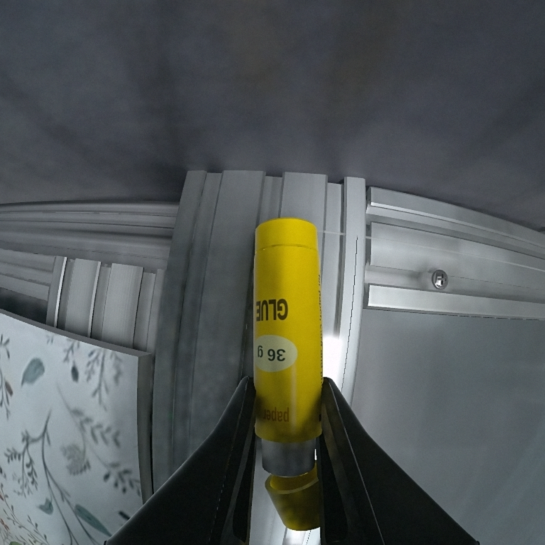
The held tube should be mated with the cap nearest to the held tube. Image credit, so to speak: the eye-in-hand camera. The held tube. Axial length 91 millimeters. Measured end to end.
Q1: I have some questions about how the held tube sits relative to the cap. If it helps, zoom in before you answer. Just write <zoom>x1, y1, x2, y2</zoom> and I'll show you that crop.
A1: <zoom>180, 265, 460, 545</zoom>
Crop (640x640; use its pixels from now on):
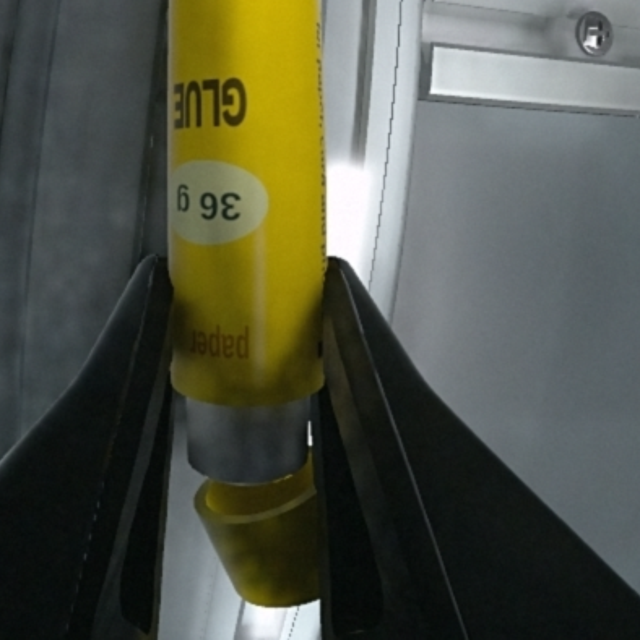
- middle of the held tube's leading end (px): (247, 461)
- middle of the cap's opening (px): (263, 481)
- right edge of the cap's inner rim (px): (319, 459)
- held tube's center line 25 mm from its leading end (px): (248, 324)
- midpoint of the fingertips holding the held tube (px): (247, 289)
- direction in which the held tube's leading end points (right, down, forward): [0.01, 0.97, -0.24]
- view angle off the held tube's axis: 62.7°
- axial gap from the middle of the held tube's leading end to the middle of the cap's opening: 7.9 mm
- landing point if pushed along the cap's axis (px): (263, 496)
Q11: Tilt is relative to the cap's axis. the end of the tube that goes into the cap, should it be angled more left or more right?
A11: right
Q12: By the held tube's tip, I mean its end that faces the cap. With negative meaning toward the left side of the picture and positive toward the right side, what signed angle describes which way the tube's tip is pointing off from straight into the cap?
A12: -19.1°
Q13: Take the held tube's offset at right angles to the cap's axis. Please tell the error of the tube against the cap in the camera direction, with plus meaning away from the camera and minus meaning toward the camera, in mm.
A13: -5.3 mm
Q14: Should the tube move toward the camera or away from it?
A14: away
